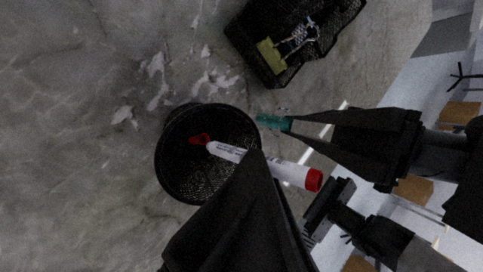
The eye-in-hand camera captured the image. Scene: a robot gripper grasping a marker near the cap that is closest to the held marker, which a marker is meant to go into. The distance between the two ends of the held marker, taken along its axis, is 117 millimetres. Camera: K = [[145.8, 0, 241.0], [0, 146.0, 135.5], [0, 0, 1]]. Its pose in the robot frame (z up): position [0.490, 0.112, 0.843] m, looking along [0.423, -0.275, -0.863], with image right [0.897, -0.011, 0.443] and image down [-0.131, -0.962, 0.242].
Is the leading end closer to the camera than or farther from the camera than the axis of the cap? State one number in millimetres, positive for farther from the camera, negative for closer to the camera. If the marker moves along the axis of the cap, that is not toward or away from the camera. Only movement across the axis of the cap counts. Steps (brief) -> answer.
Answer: Leading end at [205, 144], cap at [204, 138]
Gap along the axis ≈ 10.5 mm
Pushed straight in, it lands at [201, 145]
Its miss has a component of 4.2 px closer to the camera
Scale that way ≈ 0.76 px/mm
Offset = 4.2 / 0.76 = 5.5 mm
Final answer: -5.5
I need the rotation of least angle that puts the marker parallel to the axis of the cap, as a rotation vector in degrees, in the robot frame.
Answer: [-13, 0, 5]
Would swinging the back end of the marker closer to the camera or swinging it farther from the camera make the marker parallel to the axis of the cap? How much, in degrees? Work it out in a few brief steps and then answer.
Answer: Leading end at [205, 144]
50 mm back along its center line: [237, 155]
If it were straight, that would be at [236, 142]
The difference has a component of 1.0 px farther from the camera
At about 0.84 px/mm, that's 1.0 / 0.84 = 1.2 mm
Its back end leans asin(1.2 / 50) = 1° that way, so its leading end points closer to the camera
Final answer: closer, 1 degree
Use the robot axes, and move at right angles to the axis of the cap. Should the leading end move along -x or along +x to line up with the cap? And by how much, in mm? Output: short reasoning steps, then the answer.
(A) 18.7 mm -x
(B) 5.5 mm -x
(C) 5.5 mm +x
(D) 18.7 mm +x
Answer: Move down in the image ≈ -7.0 mm, along [-0.03, -0.95, 0.30]
Move farther from the camera ≈ 5.6 mm, along [0.94, -0.13, -0.32]
x: -7.0 × -0.03 + 5.6 × 0.94 = 5.5 mm
Final answer: C
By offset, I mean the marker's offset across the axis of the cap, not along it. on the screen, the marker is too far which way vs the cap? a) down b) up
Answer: a
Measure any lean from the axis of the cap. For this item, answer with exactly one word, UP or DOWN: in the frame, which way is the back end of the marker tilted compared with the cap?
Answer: DOWN
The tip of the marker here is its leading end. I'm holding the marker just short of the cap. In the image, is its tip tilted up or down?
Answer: Up
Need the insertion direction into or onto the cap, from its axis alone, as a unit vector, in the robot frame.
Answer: [-0.34, -0.27, -0.90]
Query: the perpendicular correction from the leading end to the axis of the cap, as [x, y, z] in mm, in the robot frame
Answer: [5.5, 5.9, -3.8]
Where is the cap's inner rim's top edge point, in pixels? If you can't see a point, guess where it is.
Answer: [203, 133]
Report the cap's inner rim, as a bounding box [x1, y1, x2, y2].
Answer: [199, 133, 209, 144]
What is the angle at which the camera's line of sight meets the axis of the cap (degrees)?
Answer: 31 degrees
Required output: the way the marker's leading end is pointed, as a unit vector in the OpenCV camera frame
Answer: [-0.73, -0.14, 0.67]
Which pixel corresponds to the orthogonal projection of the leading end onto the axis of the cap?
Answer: [209, 138]
